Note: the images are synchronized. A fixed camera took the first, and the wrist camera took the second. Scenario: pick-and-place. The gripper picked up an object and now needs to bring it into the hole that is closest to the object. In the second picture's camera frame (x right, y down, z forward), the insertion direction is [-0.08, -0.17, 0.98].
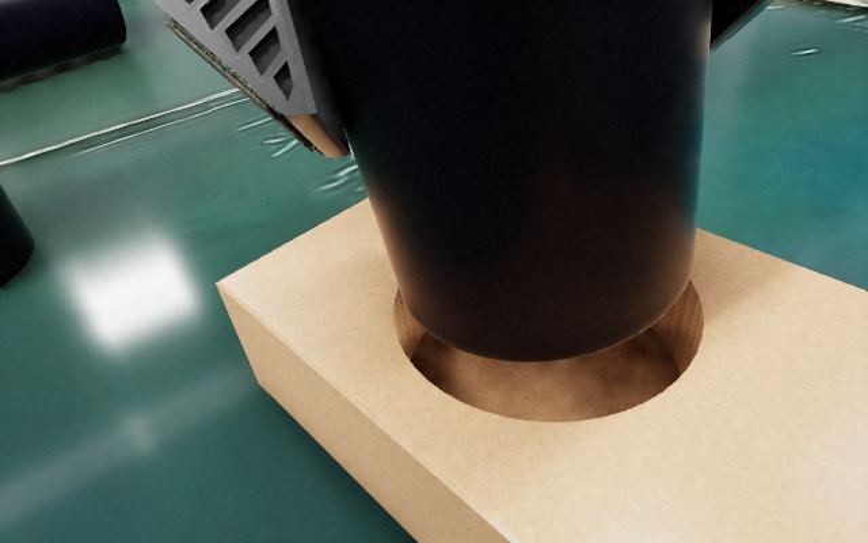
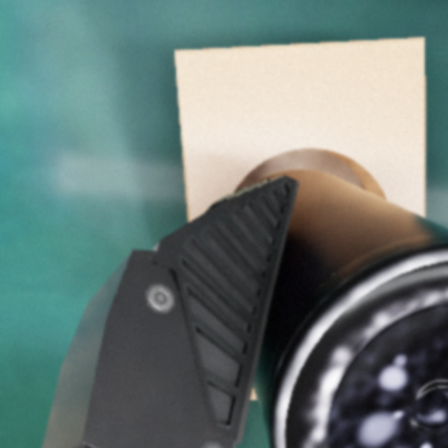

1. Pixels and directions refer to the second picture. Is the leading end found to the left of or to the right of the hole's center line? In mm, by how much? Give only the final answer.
left, 5.3 mm
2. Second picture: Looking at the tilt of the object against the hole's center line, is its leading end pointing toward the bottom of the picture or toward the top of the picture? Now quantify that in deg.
up, 4.7°
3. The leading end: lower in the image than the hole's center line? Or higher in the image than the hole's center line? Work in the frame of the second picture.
lower
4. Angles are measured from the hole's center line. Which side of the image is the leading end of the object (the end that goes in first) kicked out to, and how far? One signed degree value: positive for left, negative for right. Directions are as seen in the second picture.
5.3°
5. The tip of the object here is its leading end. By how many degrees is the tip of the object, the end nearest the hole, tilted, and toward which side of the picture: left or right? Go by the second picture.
5.3° to the left
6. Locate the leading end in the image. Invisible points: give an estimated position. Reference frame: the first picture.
(538, 255)
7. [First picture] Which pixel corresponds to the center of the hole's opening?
(541, 297)
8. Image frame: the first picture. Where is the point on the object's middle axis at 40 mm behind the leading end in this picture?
(513, 75)
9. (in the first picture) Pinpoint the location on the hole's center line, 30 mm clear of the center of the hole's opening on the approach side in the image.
(545, 171)
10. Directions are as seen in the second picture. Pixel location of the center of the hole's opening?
(308, 235)
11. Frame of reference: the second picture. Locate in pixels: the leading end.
(295, 254)
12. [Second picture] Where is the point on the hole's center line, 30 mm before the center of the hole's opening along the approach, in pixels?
(328, 253)
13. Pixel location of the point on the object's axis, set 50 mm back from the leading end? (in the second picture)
(347, 310)
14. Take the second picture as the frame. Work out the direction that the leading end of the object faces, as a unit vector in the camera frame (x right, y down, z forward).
[-0.17, -0.24, 0.95]
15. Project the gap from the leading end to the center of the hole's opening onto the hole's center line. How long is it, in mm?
5.1 mm
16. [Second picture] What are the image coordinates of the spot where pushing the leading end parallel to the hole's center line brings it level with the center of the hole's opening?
(293, 251)
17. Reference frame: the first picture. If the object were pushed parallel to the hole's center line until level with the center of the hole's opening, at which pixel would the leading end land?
(538, 274)
